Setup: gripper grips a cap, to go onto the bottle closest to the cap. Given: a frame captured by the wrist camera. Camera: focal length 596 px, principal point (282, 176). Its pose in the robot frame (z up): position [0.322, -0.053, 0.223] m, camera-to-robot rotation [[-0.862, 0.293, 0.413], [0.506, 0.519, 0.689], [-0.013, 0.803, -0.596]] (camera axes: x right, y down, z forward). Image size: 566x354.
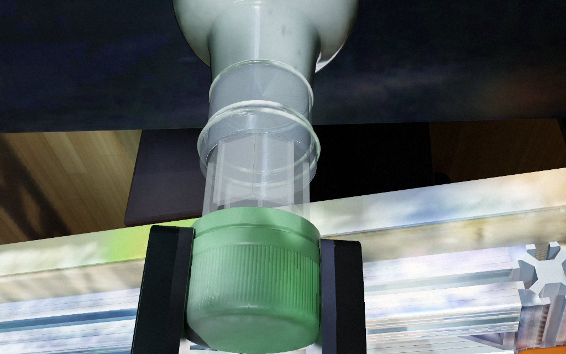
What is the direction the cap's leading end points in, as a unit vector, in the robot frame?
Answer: [-0.04, -0.06, -1.00]
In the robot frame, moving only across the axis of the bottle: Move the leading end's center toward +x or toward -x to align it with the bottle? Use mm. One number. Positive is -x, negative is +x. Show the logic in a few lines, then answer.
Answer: Move to the right ≈ 0.0 mm, along [-0.83, 0.56, 0.00]
Move away from the viewer ≈ -0.2 mm, along [0.56, 0.83, 0.00]
x: 0.0 × -0.83 + -0.2 × 0.56 = -0.1 mm
Final answer: 0.1
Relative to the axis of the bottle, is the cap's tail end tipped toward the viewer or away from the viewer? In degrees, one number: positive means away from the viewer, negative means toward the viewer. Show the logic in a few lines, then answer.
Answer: If it were straight, the cap would be seen about 59° from end-on
It's seen about 64° from end-on
Its tail end leans 64 - 59 = 5° away from the viewer, so its leading end points toward the viewer
Final answer: 5
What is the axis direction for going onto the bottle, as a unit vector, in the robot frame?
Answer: [0.00, 0.00, -1.00]
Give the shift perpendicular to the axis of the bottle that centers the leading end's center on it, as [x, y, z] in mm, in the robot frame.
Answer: [-0.1, -0.2, 0.0]
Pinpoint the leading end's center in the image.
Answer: (254, 238)
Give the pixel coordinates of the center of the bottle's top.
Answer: (255, 224)
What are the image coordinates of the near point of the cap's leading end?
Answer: (256, 205)
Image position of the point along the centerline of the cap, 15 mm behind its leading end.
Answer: (251, 315)
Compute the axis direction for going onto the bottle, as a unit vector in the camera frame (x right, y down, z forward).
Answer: [0.01, -0.80, 0.60]
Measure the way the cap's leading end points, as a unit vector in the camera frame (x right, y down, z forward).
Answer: [0.01, -0.85, 0.53]
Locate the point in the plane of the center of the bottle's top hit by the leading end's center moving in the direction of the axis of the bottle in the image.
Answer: (255, 224)
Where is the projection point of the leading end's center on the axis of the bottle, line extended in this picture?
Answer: (254, 237)
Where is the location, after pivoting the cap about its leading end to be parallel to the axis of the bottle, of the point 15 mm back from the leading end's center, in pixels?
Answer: (251, 312)
